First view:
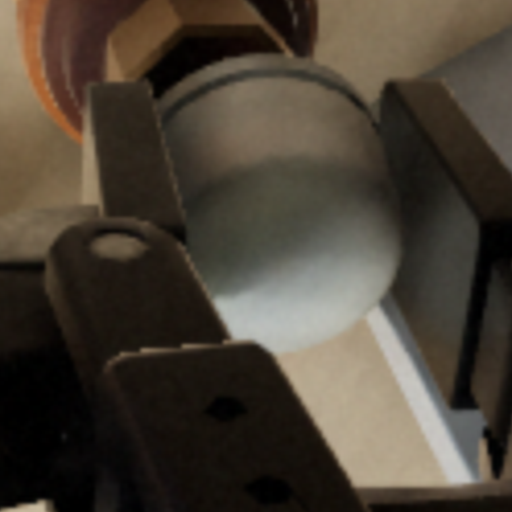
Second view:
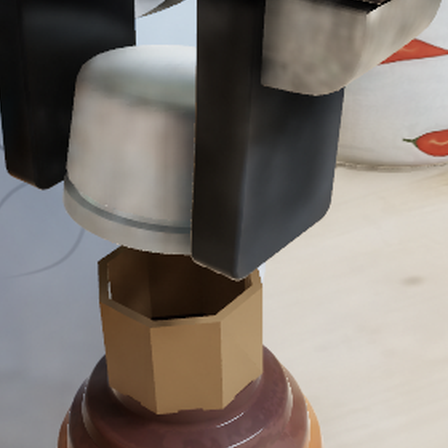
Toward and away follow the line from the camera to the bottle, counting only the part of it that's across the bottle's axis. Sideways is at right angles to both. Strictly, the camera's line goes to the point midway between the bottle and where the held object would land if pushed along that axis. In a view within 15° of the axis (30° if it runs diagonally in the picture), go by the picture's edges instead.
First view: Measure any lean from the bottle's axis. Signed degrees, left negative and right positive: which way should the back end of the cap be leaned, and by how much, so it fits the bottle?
+7°
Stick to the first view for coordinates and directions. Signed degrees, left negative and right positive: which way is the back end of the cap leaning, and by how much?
-7°
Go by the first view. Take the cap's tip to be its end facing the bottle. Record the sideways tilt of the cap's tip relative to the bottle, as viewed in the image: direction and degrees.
Right, 7°
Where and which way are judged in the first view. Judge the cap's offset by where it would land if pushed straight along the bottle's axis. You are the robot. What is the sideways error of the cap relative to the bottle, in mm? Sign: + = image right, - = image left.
+1.6 mm
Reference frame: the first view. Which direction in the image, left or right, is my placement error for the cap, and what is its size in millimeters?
Right, 1.6 mm
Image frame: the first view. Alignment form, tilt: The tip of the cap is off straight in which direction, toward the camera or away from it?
The tip is off straight by 10° toward the camera.
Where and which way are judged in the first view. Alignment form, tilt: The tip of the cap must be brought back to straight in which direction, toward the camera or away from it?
The tip must be brought back 10° away from the camera.
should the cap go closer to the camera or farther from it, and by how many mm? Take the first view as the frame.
closer to the camera, 3.9 mm
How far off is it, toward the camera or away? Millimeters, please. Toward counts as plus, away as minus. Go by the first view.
-3.9 mm
